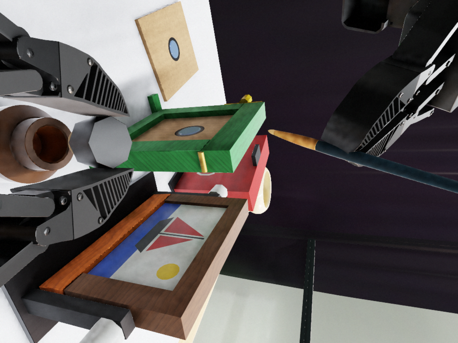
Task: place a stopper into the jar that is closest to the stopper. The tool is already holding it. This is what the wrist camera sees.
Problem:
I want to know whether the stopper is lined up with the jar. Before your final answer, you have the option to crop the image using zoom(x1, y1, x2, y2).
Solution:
zoom(10, 70, 150, 210)
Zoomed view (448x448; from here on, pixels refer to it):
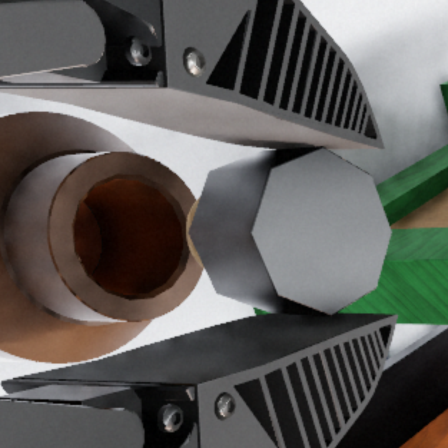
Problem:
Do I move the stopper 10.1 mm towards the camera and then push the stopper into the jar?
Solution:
No. Tilt the stopper's rear end 8° away from the camera, pivoting on its leading end. Then make that move, and guide it straight in.
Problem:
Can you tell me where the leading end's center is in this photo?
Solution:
[230, 233]
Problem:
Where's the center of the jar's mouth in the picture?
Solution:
[135, 237]
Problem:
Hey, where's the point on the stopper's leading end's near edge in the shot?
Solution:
[182, 234]
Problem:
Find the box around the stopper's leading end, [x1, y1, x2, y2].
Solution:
[183, 183, 273, 281]
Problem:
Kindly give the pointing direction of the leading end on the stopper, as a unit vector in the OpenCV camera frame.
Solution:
[-0.89, -0.04, 0.46]
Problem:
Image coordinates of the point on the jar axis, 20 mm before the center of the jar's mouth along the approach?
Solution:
[210, 235]
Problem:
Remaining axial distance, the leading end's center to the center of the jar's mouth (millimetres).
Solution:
14.2 mm
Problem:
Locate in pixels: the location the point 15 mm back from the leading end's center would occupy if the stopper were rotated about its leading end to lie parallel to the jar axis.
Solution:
[287, 231]
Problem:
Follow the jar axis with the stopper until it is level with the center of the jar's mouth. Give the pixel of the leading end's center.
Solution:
[179, 234]
